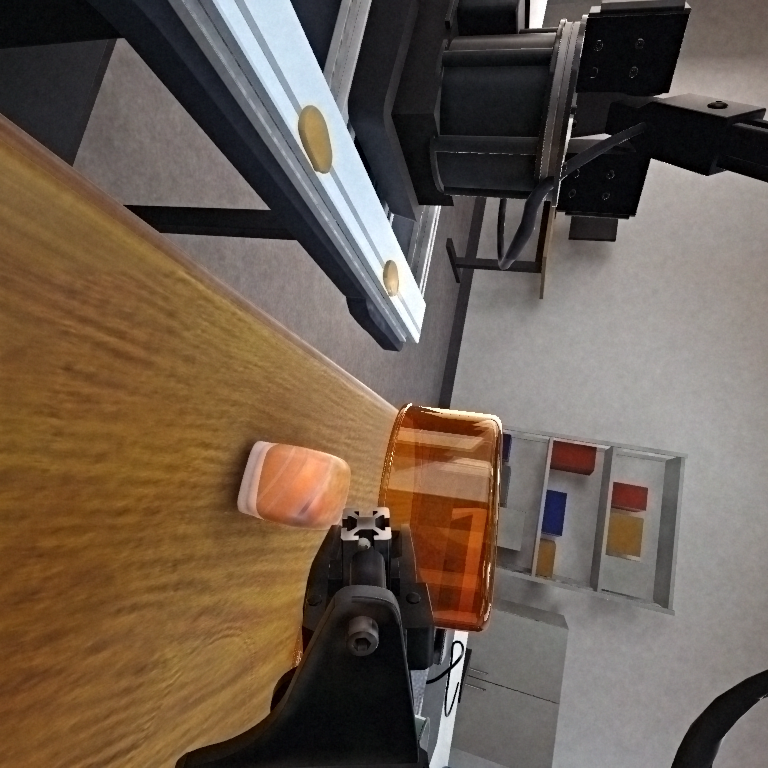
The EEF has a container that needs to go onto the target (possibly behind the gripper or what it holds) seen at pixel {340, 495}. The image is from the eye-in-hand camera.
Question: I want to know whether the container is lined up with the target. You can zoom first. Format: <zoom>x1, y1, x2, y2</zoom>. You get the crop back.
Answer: <zoom>260, 370, 570, 680</zoom>
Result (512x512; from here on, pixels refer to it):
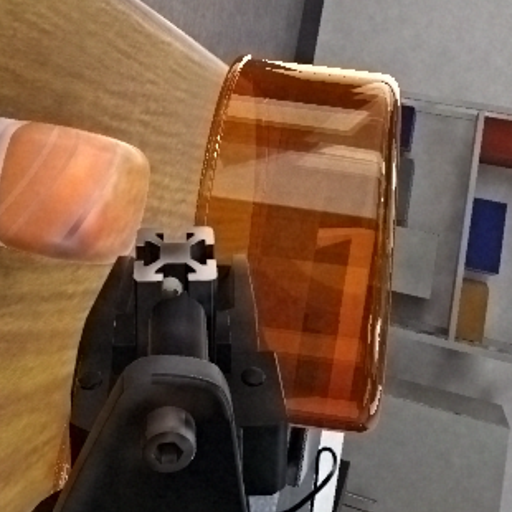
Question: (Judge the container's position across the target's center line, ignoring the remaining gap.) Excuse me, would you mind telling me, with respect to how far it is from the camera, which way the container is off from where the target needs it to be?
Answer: Too far from the camera
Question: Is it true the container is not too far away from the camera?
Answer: No
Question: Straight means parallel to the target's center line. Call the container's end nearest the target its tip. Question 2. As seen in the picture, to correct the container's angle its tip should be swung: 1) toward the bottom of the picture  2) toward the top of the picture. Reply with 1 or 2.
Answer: 2
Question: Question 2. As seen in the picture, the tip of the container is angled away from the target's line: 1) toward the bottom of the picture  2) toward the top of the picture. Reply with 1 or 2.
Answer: 1
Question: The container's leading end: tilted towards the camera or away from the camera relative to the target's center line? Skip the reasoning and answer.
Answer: towards
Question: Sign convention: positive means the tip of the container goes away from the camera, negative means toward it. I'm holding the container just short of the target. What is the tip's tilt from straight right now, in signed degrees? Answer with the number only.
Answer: -4
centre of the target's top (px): [132, 206]
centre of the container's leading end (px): [228, 227]
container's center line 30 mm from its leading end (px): [351, 242]
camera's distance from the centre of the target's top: 20.5 cm
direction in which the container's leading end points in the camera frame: [-0.98, -0.07, 0.21]
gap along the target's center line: 22.3 mm
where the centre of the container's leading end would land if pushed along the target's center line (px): [144, 208]
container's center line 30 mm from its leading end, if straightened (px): [350, 254]
